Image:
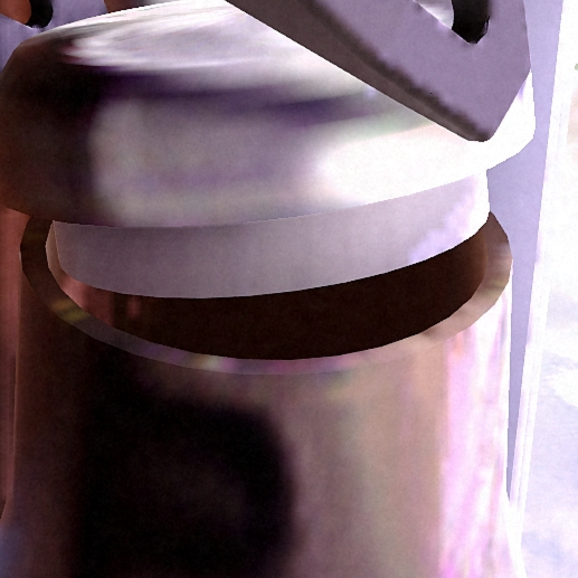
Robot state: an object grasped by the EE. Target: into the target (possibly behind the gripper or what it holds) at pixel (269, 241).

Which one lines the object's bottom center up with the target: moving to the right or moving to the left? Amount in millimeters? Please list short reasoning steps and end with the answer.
Bottom at (275, 227), target at (269, 241)
Gap along the axis ≈ 10.6 mm
Pushed straight in, it lands at (273, 287)
Its miss has a component of 5.3 px to the right
Scale that way ≈ 6.26 px/mm
Offset = 5.3 / 6.26 = 0.8 mm
Final answer: left, 0.8 mm
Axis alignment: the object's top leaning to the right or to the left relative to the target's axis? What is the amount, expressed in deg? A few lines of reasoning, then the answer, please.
Bottom at (275, 227)
30 mm back along its center line: (253, 35)
If it were straight, that would be at (281, 47)
The difference has a component of 28.9 px to the left
At about 6.79 px/mm, that's 28.9 / 6.79 = 4.3 mm
Its top leans asin(4.3 / 30) = 8° that way, so its bottom points to the right
Final answer: left, 8°
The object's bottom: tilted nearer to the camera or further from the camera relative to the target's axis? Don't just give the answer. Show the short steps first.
If it were straight, the object would be seen about 62° from end-on
It's seen about 75° from end-on
Its top leans 75 - 62 = 13° further from the camera, so its bottom points nearer to the camera
Final answer: nearer
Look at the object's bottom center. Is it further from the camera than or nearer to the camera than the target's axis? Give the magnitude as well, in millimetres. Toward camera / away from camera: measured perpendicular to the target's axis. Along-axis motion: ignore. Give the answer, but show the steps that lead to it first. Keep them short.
Bottom at (275, 227), target at (269, 241)
Gap along the axis ≈ 10.6 mm
Pushed straight in, it lands at (273, 287)
Its miss has a component of 46.2 px nearer to the camera
Scale that way ≈ 3.08 px/mm
Offset = 46.2 / 3.08 = 15.0 mm
Final answer: nearer, 15.0 mm
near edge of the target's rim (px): (265, 361)
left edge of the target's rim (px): (45, 234)
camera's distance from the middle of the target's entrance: 28.5 cm
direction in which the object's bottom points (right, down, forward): [0.09, 0.97, 0.24]
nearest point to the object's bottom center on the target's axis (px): (271, 183)
